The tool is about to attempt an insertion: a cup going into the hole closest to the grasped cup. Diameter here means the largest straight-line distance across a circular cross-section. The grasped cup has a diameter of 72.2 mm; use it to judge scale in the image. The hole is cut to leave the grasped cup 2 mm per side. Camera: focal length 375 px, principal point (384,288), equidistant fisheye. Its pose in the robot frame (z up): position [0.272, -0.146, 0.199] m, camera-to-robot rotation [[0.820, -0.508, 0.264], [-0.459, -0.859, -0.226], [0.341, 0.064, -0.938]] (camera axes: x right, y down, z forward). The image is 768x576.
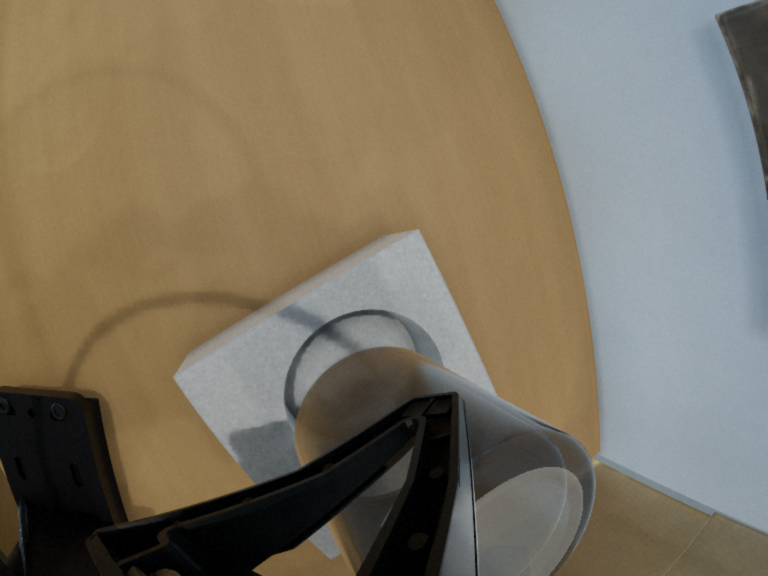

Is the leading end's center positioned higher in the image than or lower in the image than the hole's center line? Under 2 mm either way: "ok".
Lower
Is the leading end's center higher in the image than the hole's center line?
No
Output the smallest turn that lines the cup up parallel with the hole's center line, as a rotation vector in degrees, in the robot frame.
[0, -1, 0]
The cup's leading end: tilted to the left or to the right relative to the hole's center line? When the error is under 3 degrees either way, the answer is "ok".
ok
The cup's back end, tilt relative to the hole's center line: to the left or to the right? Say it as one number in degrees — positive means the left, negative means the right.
-1
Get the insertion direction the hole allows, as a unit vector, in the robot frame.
[0.00, 0.00, -1.00]
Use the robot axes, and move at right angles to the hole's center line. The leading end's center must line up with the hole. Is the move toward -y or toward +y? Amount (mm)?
+y, 9.3 mm
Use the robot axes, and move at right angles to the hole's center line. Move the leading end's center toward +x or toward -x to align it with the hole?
+x
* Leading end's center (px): (380,430)
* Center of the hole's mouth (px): (369,393)
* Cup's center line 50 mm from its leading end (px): (438,491)
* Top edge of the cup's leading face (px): (380,346)
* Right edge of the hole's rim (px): (444,383)
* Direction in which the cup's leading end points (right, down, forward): [-0.36, -0.06, 0.93]
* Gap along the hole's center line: 15.9 mm
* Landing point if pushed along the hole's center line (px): (369,416)
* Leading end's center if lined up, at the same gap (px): (381,406)
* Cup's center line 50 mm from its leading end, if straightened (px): (435,492)
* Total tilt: 1 degree
